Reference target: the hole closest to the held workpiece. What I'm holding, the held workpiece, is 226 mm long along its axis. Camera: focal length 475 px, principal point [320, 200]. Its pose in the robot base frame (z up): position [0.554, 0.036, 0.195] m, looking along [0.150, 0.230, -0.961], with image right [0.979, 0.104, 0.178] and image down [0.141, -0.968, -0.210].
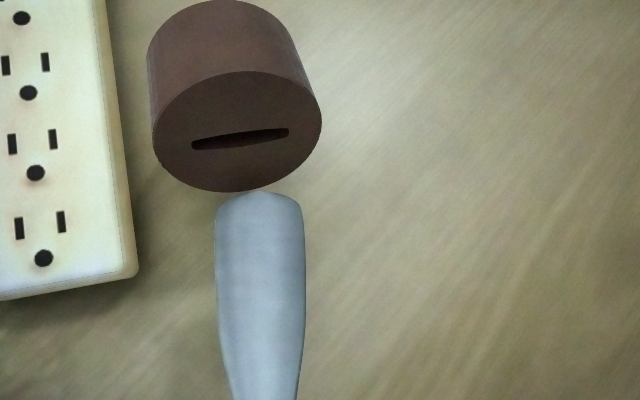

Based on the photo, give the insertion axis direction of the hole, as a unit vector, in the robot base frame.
[-0.28, 0.86, -0.43]
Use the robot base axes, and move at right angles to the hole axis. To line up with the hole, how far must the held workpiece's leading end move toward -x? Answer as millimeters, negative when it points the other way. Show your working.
Move to the right ≈ -1.4 mm, along [0.93, 0.36, 0.10]
Move away from the viewer ≈ -10.6 mm, along [0.24, -0.37, -0.89]
x: -1.4 × 0.93 + -10.6 × 0.24 = -3.8 mm
=> 3.8
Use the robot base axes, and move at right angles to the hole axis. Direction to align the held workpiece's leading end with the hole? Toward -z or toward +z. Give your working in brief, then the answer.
Move to the right ≈ -1.4 mm, along [0.93, 0.36, 0.10]
Move away from the viewer ≈ -10.6 mm, along [0.24, -0.37, -0.89]
z: -1.4 × 0.1 + -10.6 × -0.89 = 9.3 mm
=> +z
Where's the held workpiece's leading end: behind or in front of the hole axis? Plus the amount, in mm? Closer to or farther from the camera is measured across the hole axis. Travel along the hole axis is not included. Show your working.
Leading end at [259, 192], hole at [241, 139]
Gap along the axis ≈ 10.6 mm
Pushed straight in, it lands at [252, 164]
Its miss has a component of 26.3 px away from the viewer
Scale that way ≈ 2.49 px/mm
Offset = 26.3 / 2.49 = 10.6 mm
=> 10.6 mm behind
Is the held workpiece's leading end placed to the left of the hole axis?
no
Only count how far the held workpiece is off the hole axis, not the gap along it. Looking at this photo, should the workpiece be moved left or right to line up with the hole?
It should be moved left.
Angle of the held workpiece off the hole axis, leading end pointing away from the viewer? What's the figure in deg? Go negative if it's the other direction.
2
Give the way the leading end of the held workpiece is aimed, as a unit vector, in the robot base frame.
[-0.10, 0.89, -0.44]
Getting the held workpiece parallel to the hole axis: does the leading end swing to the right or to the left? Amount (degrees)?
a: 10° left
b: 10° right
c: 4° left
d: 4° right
a
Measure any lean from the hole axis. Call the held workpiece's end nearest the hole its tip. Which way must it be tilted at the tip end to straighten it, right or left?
left
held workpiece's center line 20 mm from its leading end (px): [260, 255]
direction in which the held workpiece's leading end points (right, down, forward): [-0.09, -0.79, 0.61]
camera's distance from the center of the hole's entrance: 12.9 cm
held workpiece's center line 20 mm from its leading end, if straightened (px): [275, 254]
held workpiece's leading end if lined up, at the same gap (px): [248, 169]
